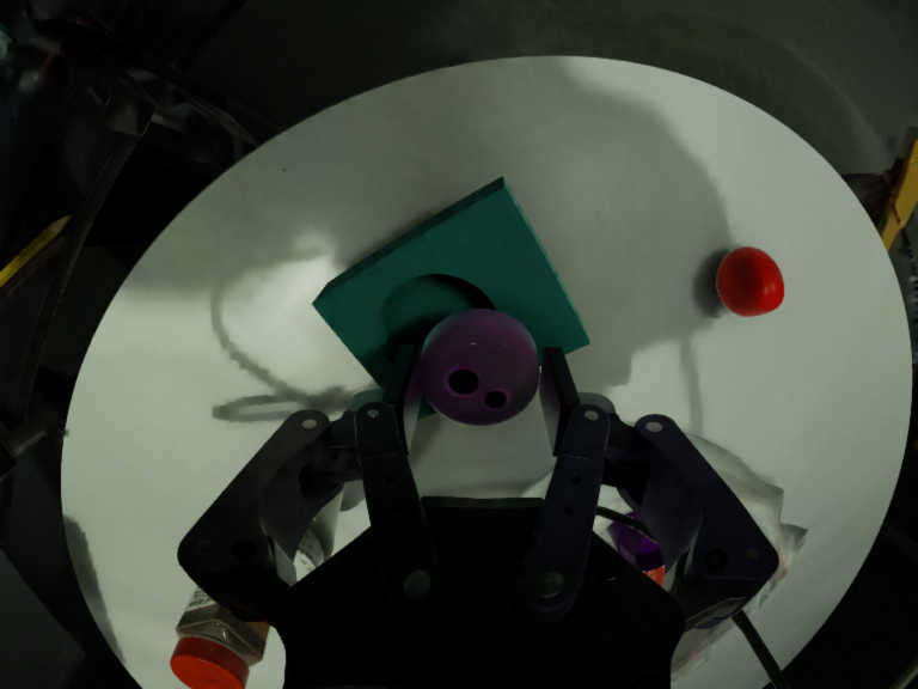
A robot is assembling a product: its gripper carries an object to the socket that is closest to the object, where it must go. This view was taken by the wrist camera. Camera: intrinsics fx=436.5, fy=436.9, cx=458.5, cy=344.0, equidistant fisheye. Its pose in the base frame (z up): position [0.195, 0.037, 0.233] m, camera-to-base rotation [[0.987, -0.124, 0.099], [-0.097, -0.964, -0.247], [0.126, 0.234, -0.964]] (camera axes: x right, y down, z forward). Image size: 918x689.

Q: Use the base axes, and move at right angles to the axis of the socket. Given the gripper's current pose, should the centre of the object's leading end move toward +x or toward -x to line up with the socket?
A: -x

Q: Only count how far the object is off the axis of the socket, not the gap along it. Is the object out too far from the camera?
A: Yes

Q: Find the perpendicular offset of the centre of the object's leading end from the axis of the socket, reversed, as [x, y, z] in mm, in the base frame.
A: [-16.1, 7.6, -1.2]

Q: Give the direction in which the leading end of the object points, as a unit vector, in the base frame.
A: [0.20, 0.28, -0.94]

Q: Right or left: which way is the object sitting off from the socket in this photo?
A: right

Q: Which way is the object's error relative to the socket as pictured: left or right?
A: Right

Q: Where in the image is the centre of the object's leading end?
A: [478, 359]

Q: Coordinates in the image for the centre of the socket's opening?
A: [437, 333]

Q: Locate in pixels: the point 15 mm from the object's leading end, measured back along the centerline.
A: [478, 382]

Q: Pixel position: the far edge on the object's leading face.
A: [472, 405]

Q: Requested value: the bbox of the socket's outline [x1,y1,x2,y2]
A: [376, 274, 501, 383]

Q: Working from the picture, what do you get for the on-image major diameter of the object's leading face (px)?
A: 116

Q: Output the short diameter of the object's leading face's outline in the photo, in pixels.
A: 97

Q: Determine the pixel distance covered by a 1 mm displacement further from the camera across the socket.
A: 2.1

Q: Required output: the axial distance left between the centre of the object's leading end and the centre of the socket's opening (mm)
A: 9

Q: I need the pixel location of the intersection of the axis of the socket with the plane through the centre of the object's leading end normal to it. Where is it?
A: [435, 345]

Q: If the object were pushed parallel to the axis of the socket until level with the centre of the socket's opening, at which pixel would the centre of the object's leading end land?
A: [479, 347]

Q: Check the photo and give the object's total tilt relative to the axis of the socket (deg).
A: 1
